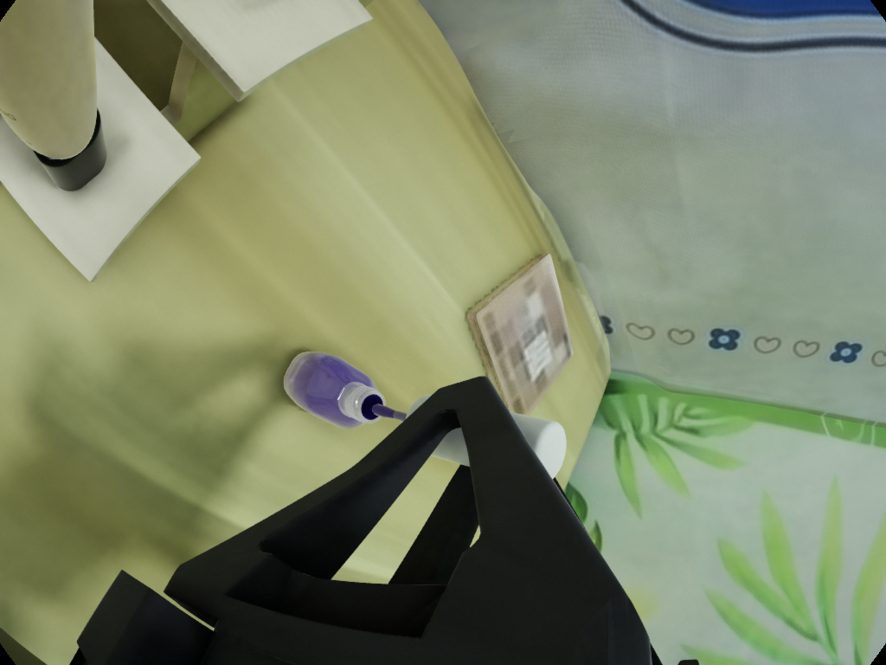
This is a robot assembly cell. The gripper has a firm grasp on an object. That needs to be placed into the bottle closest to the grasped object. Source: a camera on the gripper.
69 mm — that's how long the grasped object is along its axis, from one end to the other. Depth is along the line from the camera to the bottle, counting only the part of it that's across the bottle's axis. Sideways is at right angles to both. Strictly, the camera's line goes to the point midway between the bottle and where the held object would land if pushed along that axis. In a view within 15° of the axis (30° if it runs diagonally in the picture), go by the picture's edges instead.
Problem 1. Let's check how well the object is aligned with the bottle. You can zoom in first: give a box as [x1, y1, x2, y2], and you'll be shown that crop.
[340, 370, 440, 470]
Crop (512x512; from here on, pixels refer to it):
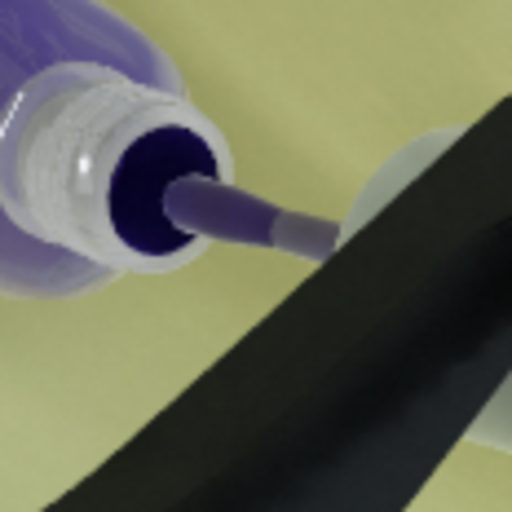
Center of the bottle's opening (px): [165, 191]
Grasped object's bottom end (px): [180, 199]
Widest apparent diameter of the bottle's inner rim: 130 px
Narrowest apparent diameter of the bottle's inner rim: 105 px
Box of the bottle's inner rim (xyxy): [110, 128, 218, 254]
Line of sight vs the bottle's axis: 36°
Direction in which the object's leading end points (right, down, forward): [-0.68, 0.00, 0.73]
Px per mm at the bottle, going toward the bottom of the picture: 14.4
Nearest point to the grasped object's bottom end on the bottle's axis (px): [182, 198]
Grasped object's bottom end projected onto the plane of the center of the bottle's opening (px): [162, 192]
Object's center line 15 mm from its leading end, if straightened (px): [315, 254]
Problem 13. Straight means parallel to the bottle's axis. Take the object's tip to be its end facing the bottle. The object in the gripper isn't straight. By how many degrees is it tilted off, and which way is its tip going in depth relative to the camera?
3°, tip away from the camera
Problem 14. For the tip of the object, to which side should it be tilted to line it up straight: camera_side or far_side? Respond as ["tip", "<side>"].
["tip", "camera_side"]
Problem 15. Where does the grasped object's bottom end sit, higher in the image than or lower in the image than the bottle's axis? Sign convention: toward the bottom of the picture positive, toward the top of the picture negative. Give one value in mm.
0
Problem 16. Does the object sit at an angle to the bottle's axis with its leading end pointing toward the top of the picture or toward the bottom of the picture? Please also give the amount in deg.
Down, 3°
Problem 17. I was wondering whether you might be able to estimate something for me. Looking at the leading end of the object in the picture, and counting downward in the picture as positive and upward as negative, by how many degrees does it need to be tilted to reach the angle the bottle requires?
-3°
